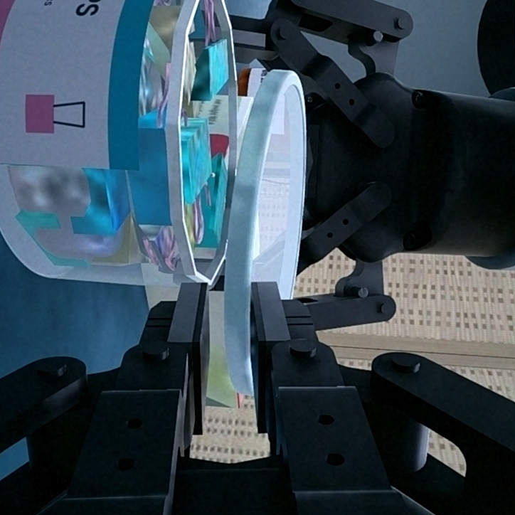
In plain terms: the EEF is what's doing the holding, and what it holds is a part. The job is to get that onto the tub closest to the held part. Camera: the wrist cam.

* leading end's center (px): (264, 235)
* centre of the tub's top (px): (215, 140)
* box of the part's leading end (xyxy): [223, 70, 290, 392]
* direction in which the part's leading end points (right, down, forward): [-0.98, -0.11, 0.19]
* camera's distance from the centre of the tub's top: 20.7 cm
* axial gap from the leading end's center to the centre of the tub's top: 17.5 mm
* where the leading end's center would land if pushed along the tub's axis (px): (211, 232)
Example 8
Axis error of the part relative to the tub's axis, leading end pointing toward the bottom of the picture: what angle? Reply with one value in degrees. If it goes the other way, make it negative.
-3
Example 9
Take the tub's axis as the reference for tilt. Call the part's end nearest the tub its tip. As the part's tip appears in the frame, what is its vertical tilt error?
Tip tilted up
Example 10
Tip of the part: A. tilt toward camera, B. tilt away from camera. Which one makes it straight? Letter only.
A
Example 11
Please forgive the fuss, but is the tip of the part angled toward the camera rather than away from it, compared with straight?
No
